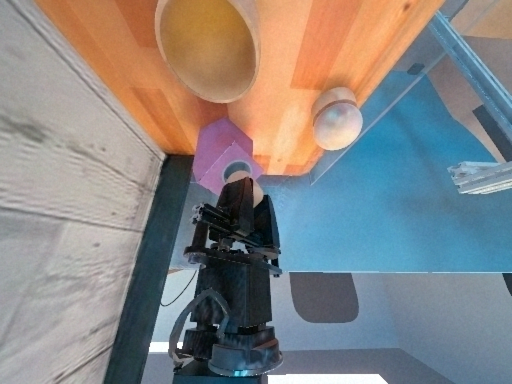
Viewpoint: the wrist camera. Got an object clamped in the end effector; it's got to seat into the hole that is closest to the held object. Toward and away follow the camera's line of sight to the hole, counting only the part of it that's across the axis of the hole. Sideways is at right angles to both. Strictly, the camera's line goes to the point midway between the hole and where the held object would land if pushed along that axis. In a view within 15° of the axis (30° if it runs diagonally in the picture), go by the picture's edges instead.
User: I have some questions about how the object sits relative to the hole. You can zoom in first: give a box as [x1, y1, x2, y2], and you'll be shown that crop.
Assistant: [170, 130, 270, 230]
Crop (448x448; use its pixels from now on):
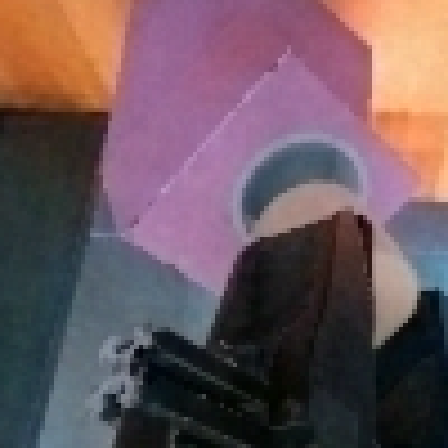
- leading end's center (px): x=311, y=236
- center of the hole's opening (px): x=303, y=200
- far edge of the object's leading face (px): x=338, y=273
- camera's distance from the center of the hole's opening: 16.2 cm
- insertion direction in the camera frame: [-0.42, -0.54, 0.73]
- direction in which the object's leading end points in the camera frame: [-0.41, -0.56, 0.72]
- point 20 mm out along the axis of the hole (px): x=334, y=243
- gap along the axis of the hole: 5.0 mm
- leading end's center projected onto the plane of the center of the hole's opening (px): x=304, y=225

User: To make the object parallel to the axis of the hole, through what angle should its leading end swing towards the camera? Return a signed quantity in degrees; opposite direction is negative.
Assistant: -1

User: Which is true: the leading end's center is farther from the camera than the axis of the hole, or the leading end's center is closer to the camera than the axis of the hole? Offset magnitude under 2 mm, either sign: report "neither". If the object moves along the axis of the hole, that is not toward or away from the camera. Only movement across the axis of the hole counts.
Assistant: farther

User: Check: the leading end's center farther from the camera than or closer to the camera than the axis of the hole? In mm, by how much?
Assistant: farther, 6.1 mm
